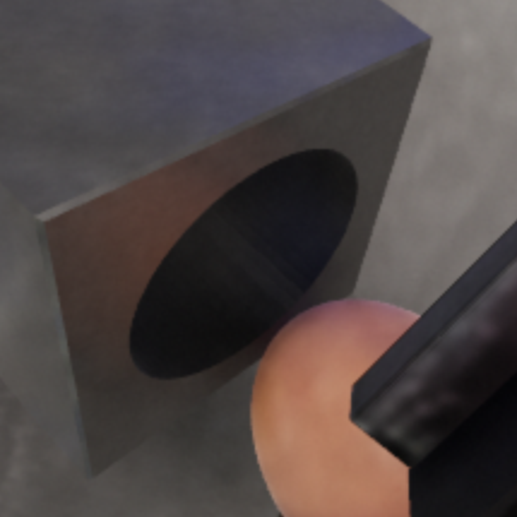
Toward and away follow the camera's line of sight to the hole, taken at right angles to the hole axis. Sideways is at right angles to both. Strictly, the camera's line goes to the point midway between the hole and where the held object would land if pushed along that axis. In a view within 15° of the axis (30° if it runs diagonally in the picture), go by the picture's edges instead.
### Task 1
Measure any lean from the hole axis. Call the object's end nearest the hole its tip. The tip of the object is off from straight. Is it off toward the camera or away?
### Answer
away
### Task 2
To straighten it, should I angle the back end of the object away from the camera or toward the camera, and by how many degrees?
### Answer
Away from the camera, 4 degrees
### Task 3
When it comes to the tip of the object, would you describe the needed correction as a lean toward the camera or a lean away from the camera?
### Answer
Toward
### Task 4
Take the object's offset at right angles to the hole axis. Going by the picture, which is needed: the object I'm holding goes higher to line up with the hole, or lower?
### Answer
higher
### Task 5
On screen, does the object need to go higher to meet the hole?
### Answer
Yes
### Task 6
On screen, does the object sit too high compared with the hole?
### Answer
No
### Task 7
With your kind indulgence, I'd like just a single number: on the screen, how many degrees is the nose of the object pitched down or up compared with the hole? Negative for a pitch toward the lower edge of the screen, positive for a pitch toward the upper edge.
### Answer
+8°
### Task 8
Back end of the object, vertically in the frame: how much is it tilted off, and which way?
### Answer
8°, down
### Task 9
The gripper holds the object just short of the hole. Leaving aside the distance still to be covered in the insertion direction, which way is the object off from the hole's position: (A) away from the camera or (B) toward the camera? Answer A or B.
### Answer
A
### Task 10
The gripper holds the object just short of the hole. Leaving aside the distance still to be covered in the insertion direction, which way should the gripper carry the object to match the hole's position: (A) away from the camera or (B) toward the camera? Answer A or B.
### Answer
B
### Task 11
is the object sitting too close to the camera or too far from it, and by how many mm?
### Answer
too far from the camera, 27.9 mm
